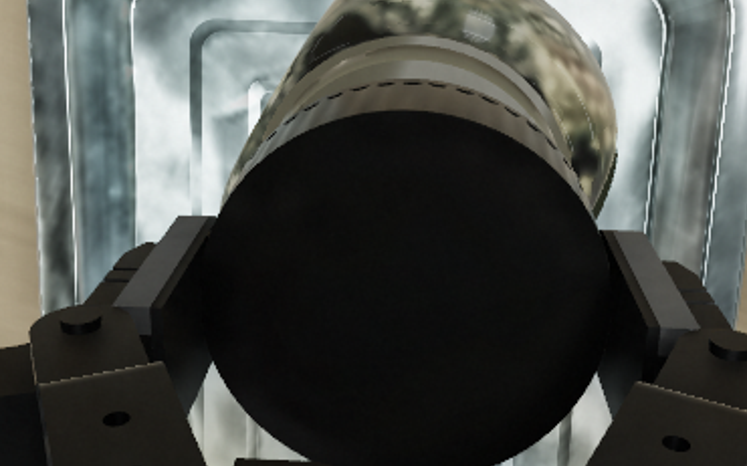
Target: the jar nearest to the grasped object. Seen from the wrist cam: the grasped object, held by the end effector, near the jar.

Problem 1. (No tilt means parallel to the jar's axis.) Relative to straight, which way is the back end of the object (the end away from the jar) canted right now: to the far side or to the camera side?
Far side

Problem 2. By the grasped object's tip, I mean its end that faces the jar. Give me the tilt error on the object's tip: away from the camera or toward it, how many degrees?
Toward the camera, 7.0°

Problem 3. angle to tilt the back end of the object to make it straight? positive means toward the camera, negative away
+7.0°

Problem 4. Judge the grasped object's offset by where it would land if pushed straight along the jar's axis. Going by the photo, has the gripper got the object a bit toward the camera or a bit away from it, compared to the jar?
A bit away from the camera, 6 mm.

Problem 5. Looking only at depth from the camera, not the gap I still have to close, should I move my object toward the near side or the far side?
Toward the near side.
